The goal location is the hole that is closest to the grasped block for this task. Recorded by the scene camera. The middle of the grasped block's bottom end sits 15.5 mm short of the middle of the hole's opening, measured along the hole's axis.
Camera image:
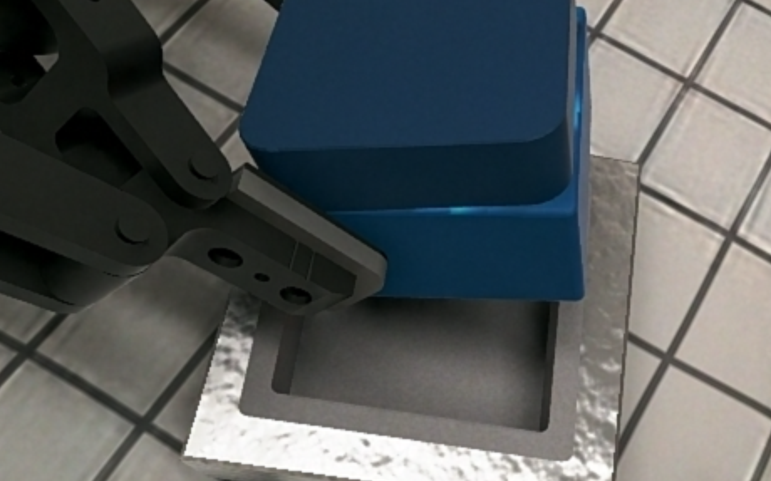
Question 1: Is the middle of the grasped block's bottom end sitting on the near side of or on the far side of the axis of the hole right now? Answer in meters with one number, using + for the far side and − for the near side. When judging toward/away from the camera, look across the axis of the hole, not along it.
0.0190

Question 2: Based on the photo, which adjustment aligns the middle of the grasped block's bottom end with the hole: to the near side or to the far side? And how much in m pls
Near side, 0.0190 m

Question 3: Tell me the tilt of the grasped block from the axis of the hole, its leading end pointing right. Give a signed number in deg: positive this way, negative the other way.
12.5

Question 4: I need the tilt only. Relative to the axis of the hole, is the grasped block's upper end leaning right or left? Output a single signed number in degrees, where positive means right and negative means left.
-12.5
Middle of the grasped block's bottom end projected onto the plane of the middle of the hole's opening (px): [457, 220]
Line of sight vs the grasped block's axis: 42.9°
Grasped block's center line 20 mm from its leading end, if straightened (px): [462, 149]

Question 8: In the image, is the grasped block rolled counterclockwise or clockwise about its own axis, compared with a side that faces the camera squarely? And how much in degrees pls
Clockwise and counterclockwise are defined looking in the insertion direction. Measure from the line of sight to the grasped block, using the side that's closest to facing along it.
Clockwise, 20.3°
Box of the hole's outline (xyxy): [257, 149, 575, 433]

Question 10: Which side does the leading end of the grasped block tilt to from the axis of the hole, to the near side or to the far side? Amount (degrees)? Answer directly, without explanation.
Near side, 12.1°
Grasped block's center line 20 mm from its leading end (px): [443, 135]
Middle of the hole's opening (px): [428, 283]

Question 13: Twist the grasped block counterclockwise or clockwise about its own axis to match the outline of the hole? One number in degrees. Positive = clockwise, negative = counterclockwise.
1.4
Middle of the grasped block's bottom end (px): [459, 192]
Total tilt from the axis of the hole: 17.3°
